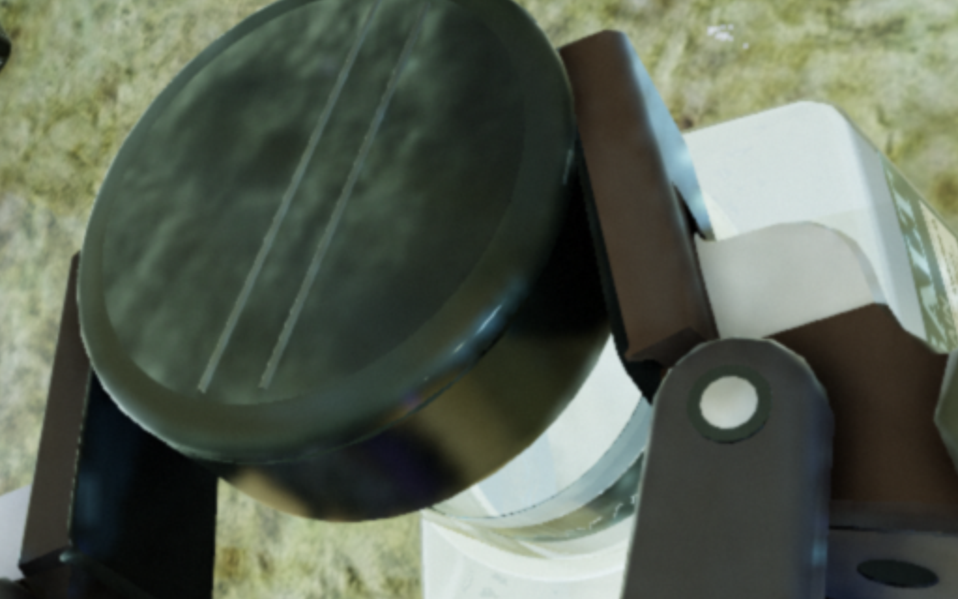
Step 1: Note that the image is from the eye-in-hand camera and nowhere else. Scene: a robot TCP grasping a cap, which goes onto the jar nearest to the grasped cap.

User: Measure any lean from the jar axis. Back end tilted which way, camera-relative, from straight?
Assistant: Toward the camera.
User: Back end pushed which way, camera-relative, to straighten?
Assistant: Away from the camera.
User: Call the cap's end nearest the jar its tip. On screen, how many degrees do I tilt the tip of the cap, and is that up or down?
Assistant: 14°, up
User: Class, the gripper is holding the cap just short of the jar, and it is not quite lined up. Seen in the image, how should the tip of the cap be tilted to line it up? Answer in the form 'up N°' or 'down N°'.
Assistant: up 14°
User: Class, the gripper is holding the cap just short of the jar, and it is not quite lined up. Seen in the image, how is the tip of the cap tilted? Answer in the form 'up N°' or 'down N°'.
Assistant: down 14°
